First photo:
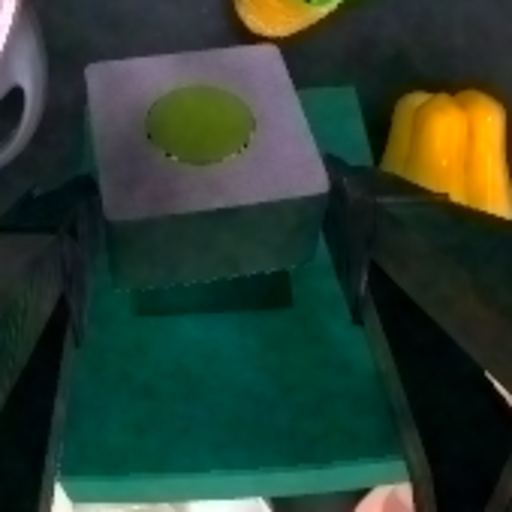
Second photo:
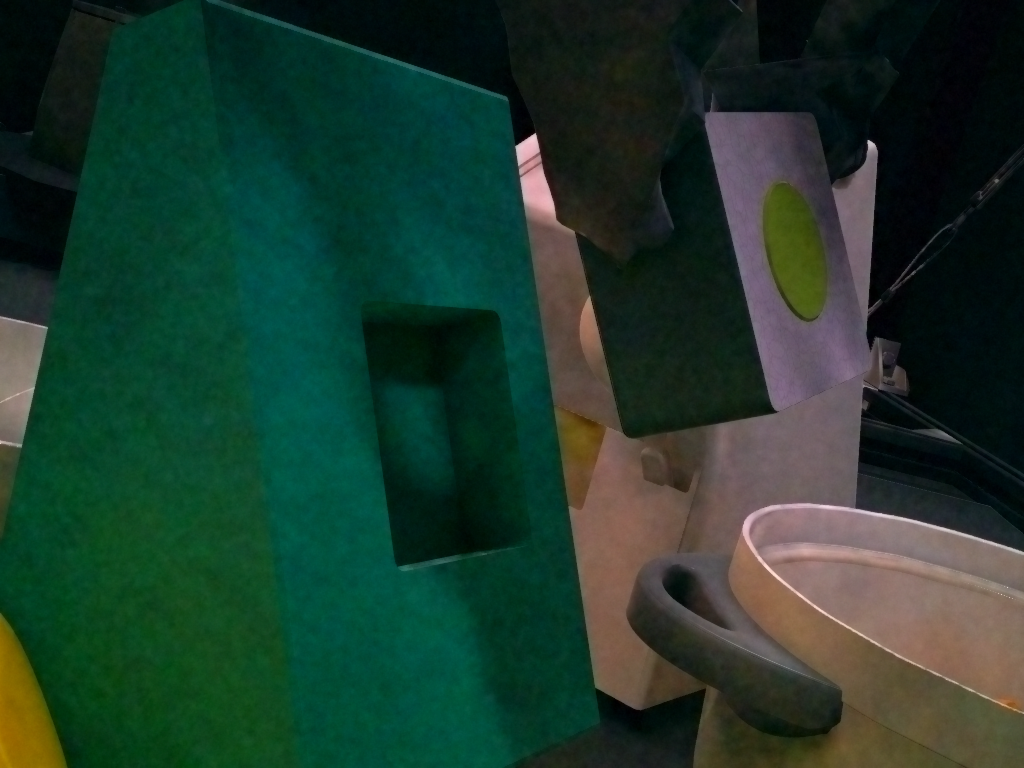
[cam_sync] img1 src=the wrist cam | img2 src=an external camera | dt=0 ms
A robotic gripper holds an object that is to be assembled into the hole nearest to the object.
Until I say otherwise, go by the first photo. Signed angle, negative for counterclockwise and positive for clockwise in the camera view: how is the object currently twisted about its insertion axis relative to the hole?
-8°

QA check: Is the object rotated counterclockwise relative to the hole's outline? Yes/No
Yes

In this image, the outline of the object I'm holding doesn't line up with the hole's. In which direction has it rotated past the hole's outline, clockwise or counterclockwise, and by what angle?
Counterclockwise, 8°.

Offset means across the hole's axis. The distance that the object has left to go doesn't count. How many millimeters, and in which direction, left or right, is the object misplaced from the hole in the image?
2 mm, left

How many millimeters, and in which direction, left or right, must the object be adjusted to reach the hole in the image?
2 mm, right

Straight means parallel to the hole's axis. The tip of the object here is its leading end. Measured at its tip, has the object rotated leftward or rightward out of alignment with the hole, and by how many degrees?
Leftward, 4°

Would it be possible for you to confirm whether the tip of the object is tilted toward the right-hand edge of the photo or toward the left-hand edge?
It is tilted toward the left-hand edge.

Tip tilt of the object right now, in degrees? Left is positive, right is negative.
+4°

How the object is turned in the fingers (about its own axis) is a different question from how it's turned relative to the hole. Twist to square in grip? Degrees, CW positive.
+7°

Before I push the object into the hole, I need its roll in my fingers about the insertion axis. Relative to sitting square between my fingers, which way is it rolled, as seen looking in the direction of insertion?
Counterclockwise

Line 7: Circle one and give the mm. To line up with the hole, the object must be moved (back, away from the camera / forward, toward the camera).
Back, away from the camera, 15 mm

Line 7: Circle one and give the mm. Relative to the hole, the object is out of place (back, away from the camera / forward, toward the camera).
Forward, toward the camera, 15 mm

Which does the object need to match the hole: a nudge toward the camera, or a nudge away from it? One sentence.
It needs a nudge away from the camera.
